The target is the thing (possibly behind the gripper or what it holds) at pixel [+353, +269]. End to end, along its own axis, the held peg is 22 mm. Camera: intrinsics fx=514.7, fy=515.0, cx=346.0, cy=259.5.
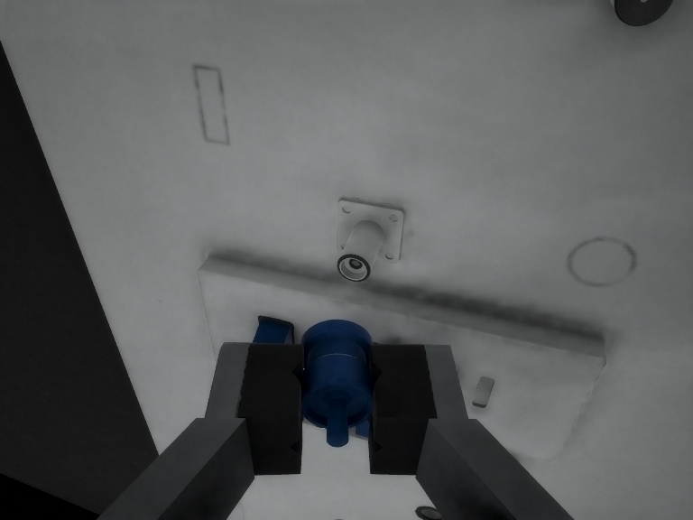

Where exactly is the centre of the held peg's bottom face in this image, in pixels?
(336, 345)
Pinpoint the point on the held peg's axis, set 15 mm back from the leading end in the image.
(336, 405)
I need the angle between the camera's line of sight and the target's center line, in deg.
42
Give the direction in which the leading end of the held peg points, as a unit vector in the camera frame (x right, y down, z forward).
[-0.02, -0.57, 0.82]
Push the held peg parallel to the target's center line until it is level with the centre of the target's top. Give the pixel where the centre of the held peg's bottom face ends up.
(368, 264)
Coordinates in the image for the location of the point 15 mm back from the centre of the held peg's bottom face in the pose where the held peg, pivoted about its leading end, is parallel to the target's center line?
(312, 407)
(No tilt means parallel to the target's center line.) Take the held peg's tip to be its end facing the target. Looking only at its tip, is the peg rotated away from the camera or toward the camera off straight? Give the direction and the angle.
Away from the camera, 9°
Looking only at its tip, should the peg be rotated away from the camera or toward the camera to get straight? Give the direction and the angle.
Toward the camera, 9°
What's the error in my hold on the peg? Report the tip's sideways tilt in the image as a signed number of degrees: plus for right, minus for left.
-15°
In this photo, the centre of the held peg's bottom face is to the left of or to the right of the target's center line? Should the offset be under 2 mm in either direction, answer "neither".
Right
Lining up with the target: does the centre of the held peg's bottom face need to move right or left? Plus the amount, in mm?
3.0 mm left
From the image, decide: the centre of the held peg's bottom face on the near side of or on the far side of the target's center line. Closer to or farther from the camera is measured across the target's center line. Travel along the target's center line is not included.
Near side
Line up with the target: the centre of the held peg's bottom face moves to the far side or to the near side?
Far side
